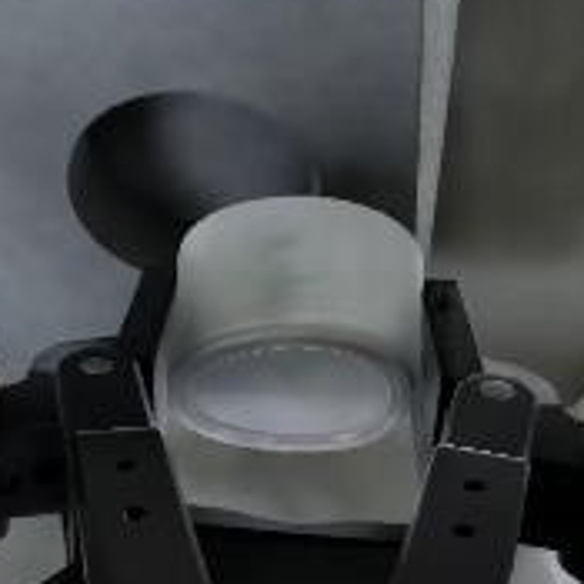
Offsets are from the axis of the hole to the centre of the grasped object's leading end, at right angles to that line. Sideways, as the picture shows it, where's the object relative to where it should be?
Too far right

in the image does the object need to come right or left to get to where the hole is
left

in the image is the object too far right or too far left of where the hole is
too far right

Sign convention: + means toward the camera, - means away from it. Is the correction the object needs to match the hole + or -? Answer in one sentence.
The correction is +.

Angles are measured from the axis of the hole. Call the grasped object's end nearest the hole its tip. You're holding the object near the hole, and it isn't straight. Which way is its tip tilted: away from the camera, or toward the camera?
toward

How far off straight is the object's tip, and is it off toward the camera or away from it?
9°, toward the camera
